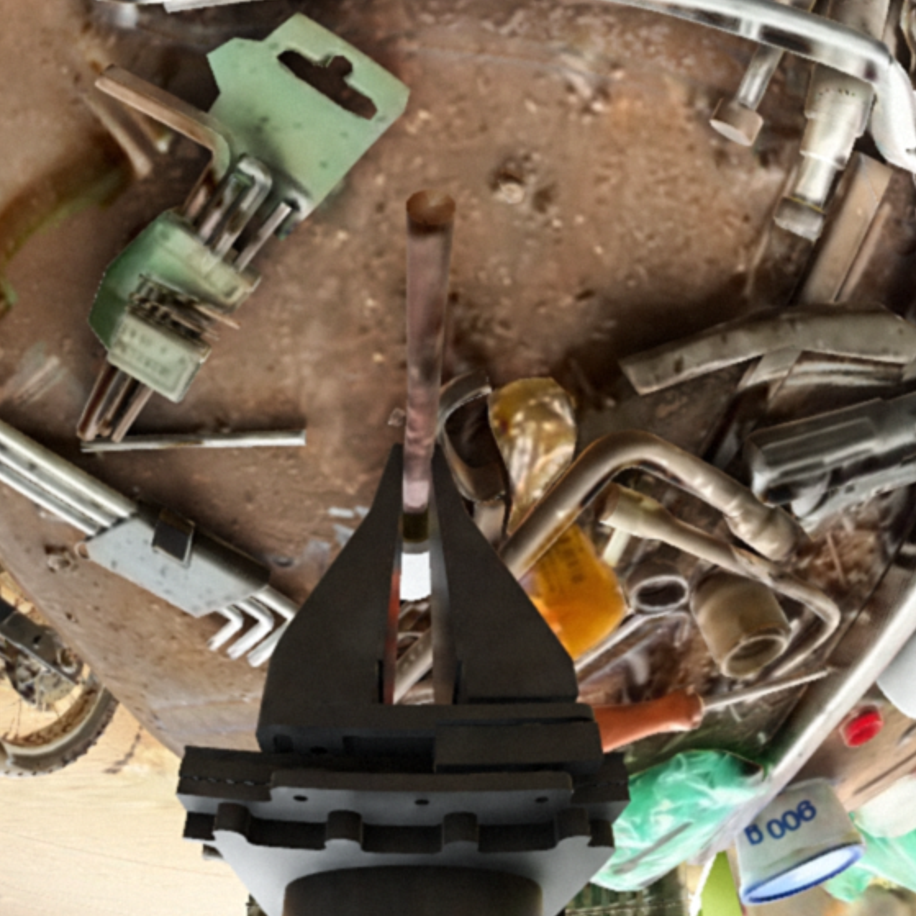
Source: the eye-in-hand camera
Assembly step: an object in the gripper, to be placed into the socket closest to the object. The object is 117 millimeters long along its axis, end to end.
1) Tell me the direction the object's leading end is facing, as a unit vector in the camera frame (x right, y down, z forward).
[0.04, 0.34, 0.94]
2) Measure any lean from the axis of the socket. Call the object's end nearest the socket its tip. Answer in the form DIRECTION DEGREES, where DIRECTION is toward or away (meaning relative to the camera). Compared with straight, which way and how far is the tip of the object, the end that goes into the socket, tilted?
away 3.8
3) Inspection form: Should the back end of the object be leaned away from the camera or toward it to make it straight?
The back end should be leaned 3.8° away from the camera.
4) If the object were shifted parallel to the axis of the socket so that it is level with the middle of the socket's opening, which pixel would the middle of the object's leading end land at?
(414, 506)
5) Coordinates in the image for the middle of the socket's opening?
(413, 520)
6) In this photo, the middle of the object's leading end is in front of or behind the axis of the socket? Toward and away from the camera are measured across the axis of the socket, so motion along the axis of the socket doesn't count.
Behind
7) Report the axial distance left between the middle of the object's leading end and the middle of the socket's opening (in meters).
0.0016 m
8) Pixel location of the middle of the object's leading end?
(414, 504)
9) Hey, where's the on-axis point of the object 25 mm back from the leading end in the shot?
(416, 469)
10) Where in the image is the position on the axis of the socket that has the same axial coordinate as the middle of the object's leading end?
(413, 518)
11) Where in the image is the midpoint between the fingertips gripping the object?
(418, 460)
